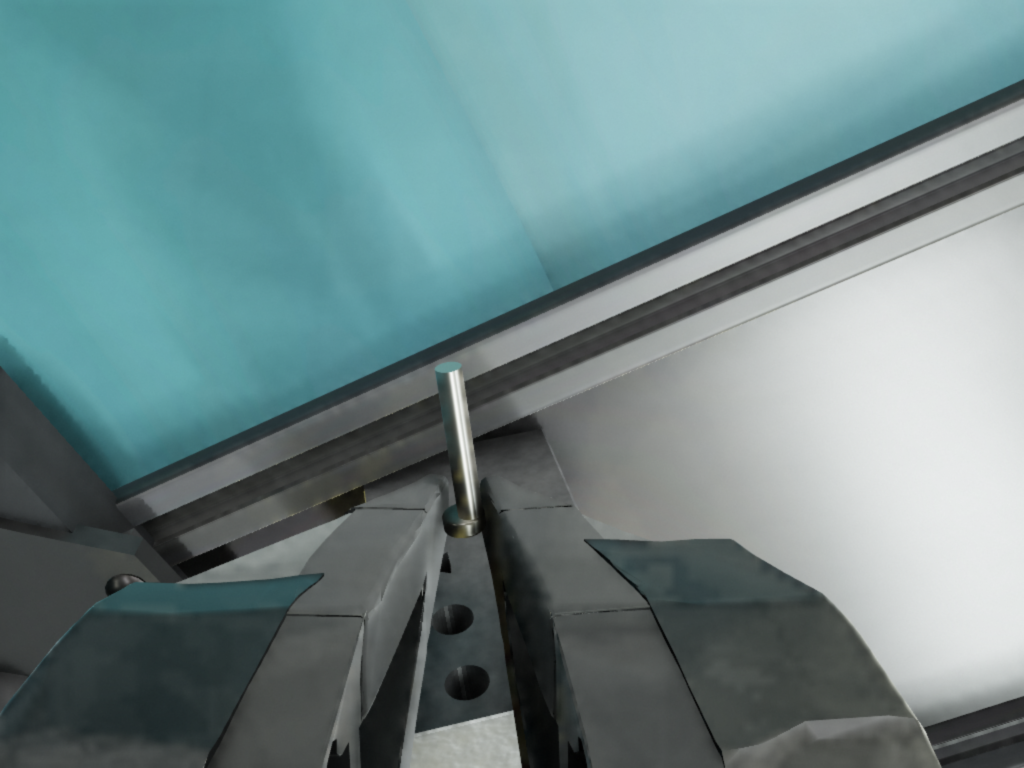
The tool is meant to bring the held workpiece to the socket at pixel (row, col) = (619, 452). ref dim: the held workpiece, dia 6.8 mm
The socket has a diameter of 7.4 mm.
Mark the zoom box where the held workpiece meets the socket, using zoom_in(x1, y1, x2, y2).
zoom_in(240, 300, 670, 730)
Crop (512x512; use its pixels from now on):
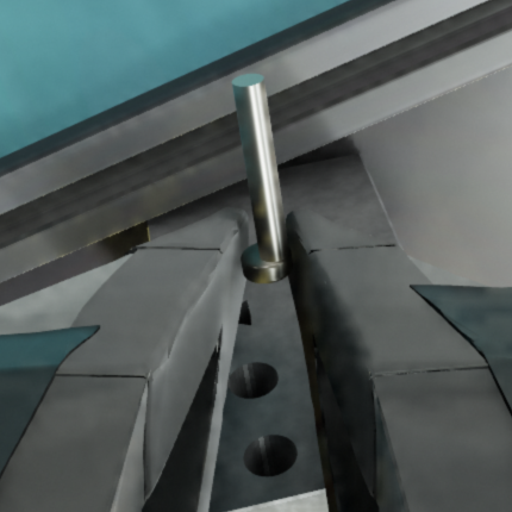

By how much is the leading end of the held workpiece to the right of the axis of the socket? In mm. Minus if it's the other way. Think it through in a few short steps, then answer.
Leading end at x=268, y=271, socket at x=253, y=380
Gap along the axis ≈ 23.4 mm
Pushed straight in, it lands at x=288, y=398
Its miss has a component of 31.7 px right
Scale that way ≈ 6.89 px/mm
Offset = 31.7 / 6.89 = 4.6 mm
Answer: 4.6

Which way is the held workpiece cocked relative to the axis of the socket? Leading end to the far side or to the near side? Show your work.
Leading end at x=268, y=271
20 mm back along its center line: x=247, y=137
If it were straight, that would be at x=248, y=147
The difference has a component of 10.6 px to the far side
At about 4.26 px/mm, that's 10.6 / 4.26 = 2.5 mm
Its tail end leans asin(2.5 / 20) = 7° that way, so its leading end points to the near side
Answer: Near side

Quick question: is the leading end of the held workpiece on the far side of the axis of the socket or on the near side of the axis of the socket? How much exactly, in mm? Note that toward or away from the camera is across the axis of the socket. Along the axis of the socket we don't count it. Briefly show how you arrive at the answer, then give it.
Leading end at x=268, y=271, socket at x=253, y=380
Gap along the axis ≈ 23.4 mm
Pushed straight in, it lands at x=288, y=398
Its miss has a component of 24.1 px to the near side
Scale that way ≈ 4.9 px/mm
Offset = 24.1 / 4.9 = 4.9 mm
Answer: Near side, 4.9 mm
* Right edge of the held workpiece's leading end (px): x=293, y=267
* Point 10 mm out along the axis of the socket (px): x=244, y=329
